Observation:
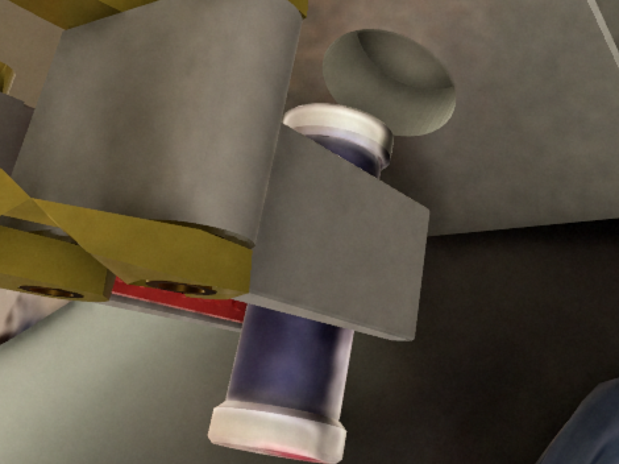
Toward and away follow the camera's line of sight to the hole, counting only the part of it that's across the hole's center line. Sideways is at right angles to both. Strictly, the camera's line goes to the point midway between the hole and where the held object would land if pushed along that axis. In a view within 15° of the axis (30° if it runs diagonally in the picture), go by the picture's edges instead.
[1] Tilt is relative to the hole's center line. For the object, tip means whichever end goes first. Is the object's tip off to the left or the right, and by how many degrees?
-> The left, 17°
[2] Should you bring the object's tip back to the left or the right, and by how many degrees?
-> The right, 17°
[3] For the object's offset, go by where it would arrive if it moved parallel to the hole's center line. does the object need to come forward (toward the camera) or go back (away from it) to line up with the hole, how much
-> forward, 13.1 mm
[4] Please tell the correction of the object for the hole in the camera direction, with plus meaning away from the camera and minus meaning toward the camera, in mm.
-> -13.1 mm
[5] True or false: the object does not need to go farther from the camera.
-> True
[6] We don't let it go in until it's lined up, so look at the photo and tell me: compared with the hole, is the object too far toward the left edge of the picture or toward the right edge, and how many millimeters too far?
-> Toward the left edge, 3.2 mm
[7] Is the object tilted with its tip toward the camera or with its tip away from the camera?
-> It's tilted 12° with its tip toward the camera.
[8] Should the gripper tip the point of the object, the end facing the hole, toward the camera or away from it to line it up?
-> Away from it
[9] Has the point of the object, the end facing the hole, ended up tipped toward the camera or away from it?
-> Toward the camera
